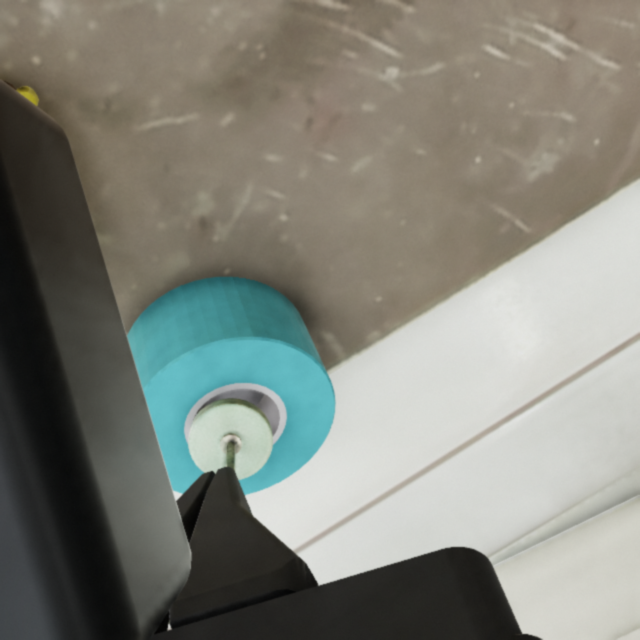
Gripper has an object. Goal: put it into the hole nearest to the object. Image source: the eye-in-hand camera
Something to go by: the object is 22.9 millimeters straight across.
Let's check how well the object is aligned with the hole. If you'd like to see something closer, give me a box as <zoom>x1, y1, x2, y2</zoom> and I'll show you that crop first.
<zoom>150, 320, 330, 500</zoom>
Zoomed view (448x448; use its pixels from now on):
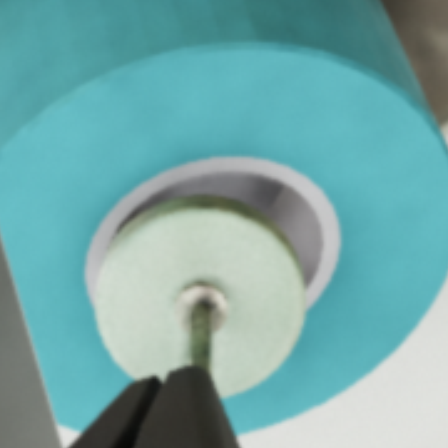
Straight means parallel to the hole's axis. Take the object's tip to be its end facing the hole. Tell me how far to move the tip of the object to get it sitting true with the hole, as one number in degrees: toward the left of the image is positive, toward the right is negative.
6°
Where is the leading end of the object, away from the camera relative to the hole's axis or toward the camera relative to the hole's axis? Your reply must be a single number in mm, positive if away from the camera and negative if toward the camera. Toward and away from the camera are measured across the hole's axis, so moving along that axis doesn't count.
-0.4
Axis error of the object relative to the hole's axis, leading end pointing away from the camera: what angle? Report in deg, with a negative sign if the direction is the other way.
21
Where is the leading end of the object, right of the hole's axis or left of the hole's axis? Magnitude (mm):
Left, 2.3 mm
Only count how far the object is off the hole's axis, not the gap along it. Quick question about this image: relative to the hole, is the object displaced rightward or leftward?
It's displaced leftward.
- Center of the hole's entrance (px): [214, 259]
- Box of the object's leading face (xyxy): [97, 192, 303, 383]
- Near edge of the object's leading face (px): [179, 194]
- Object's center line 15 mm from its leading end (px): [200, 346]
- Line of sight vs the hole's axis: 42°
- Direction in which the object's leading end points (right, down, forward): [-0.11, -0.25, 0.96]
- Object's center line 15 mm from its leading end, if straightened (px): [226, 383]
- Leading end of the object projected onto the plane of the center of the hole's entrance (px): [194, 262]
